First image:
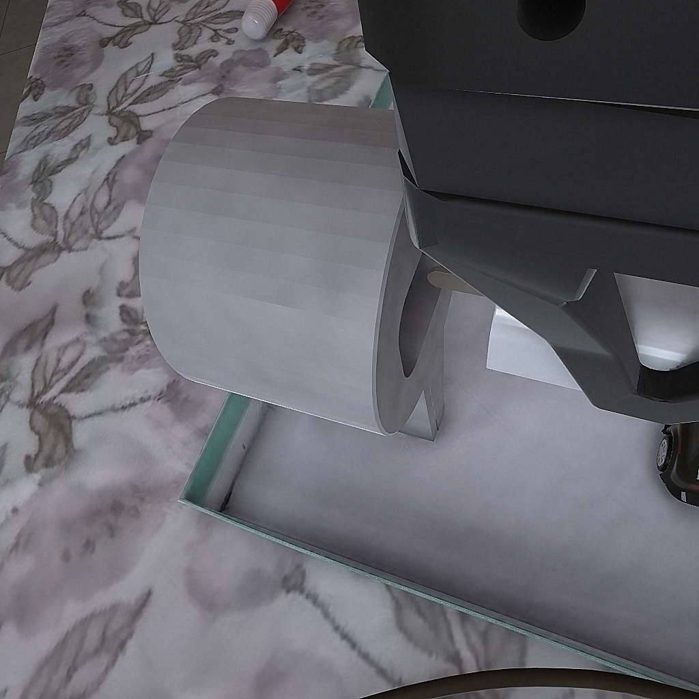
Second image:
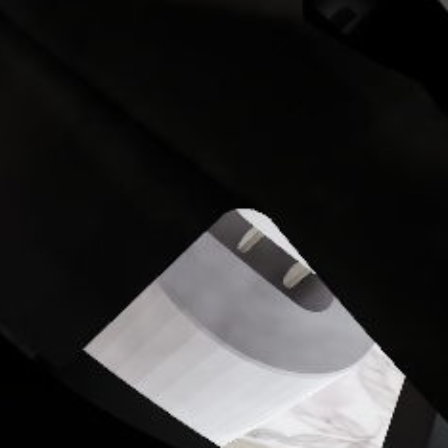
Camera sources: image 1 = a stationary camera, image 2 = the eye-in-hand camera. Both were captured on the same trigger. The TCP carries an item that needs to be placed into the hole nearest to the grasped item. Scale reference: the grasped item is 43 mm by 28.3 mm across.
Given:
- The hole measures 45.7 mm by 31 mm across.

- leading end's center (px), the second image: [263, 265]
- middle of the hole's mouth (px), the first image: [428, 284]

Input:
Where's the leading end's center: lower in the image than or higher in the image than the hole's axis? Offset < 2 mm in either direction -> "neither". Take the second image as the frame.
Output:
lower
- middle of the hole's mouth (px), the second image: [267, 229]
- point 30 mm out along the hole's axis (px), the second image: [350, 151]
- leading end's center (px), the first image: [435, 252]
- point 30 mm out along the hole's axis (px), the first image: [553, 307]
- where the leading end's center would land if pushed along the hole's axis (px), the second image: [255, 272]
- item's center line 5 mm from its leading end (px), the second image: [277, 252]

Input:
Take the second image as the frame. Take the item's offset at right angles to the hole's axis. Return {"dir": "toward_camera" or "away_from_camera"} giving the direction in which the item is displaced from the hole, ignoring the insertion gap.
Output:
{"dir": "toward_camera"}

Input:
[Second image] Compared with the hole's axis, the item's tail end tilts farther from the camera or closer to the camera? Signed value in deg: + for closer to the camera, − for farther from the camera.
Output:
-1

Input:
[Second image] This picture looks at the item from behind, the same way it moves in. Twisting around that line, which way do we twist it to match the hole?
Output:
Clockwise.

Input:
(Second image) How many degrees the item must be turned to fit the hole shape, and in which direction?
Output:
2° clockwise
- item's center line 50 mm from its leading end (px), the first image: [684, 296]
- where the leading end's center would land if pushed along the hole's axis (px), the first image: [423, 249]
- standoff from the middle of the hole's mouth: 2.8 mm
